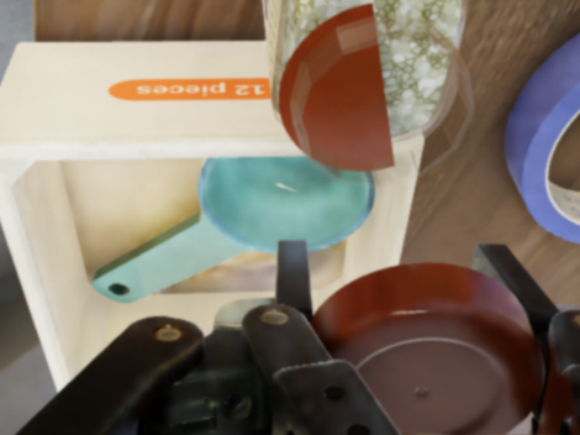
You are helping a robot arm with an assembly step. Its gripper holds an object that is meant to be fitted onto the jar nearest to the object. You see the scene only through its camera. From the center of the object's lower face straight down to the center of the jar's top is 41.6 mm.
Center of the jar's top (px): (383, 118)
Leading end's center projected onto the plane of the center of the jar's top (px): (377, 209)
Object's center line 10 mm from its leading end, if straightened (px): (423, 390)

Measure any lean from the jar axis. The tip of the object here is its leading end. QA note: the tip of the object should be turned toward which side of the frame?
Left

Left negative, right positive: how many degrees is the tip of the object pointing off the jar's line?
2°

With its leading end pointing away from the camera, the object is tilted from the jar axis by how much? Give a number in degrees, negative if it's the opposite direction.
7

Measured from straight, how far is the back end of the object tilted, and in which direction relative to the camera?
7°, toward the camera

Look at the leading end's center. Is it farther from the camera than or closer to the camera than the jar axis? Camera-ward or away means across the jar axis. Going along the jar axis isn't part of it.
Farther

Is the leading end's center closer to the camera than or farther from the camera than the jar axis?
Farther
